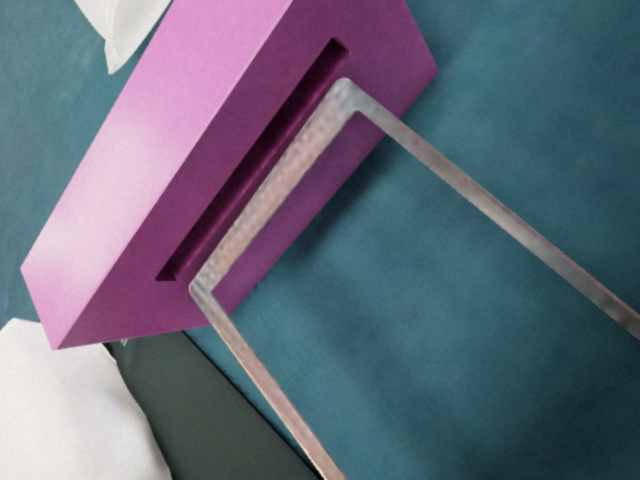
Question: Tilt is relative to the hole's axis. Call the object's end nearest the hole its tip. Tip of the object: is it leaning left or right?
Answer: Left.
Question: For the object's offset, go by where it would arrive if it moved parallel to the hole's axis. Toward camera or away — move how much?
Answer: 8.1 mm toward the camera.
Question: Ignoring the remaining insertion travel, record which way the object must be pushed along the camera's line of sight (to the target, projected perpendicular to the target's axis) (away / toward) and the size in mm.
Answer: Toward, 8.1 mm
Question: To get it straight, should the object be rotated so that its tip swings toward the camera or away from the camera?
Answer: Away from the camera
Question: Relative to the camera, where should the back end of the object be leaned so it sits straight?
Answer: Toward the camera
